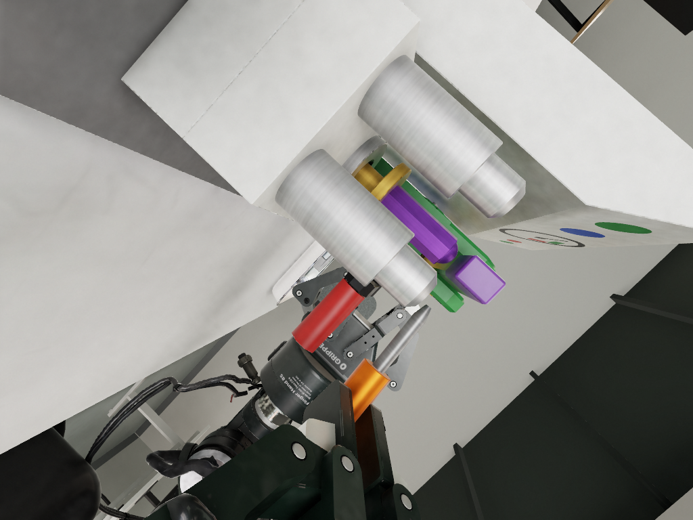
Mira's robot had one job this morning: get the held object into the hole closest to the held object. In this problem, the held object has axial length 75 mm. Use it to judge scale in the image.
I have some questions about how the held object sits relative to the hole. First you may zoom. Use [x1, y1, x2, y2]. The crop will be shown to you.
[370, 280, 470, 380]
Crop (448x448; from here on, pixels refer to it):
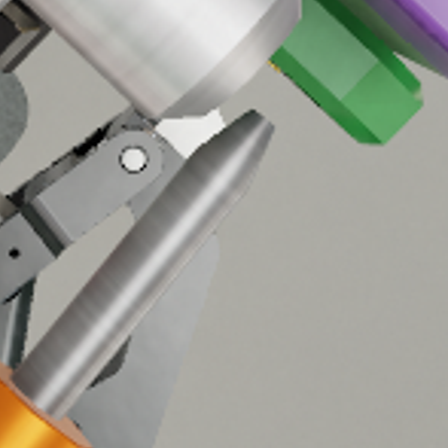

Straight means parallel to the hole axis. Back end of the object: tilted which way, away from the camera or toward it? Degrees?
Toward the camera, 4°

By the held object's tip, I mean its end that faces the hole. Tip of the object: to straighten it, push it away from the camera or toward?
Toward

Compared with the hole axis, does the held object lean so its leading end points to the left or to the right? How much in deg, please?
5° left

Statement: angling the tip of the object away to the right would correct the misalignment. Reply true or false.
true
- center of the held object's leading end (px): (263, 117)
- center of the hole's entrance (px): (272, 61)
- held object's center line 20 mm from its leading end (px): (125, 287)
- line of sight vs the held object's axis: 86°
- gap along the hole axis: 0.0044 m
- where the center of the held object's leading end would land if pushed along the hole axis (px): (297, 83)
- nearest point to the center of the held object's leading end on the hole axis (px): (240, 94)
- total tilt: 6°
